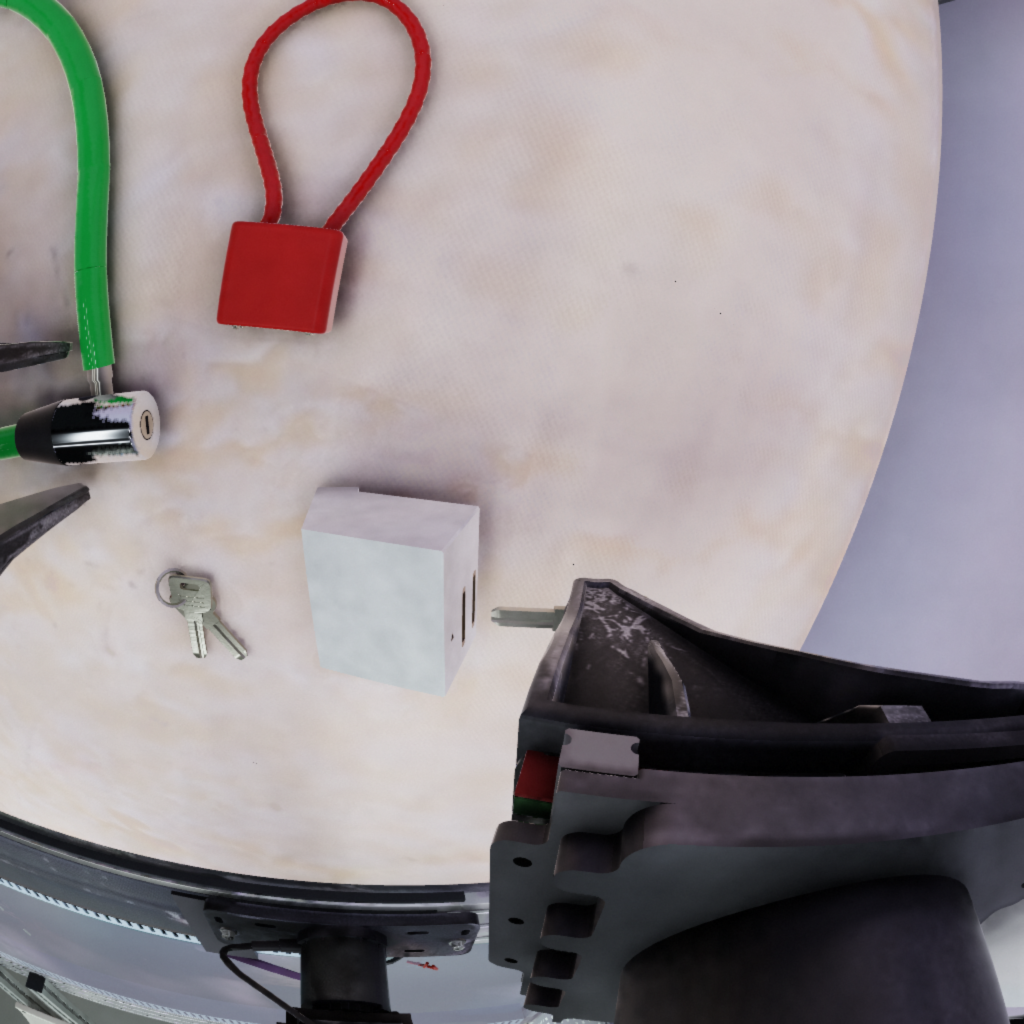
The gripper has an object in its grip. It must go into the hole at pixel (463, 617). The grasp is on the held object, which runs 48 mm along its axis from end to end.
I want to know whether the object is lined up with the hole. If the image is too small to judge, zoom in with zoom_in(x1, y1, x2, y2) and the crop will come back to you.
zoom_in(400, 530, 590, 720)
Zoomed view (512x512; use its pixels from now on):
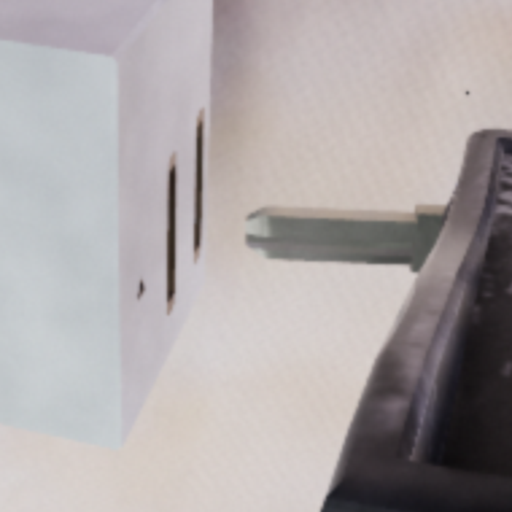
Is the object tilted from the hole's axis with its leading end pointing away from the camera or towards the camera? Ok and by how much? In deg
9° towards
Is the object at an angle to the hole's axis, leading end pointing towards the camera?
yes
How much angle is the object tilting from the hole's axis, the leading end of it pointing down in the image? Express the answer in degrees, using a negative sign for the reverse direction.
+6
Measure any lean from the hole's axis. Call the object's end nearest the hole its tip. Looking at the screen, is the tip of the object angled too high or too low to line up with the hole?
Too low
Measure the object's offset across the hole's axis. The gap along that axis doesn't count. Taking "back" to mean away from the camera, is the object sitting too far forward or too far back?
too far forward
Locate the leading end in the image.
[246, 231]
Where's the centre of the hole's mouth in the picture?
[171, 235]
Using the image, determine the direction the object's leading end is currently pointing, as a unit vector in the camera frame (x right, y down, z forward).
[-1.00, -0.05, 0.01]
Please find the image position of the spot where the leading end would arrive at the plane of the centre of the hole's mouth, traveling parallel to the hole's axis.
[157, 216]
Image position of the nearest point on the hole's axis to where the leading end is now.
[256, 249]
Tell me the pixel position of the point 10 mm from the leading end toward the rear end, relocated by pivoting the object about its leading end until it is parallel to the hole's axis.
[336, 245]
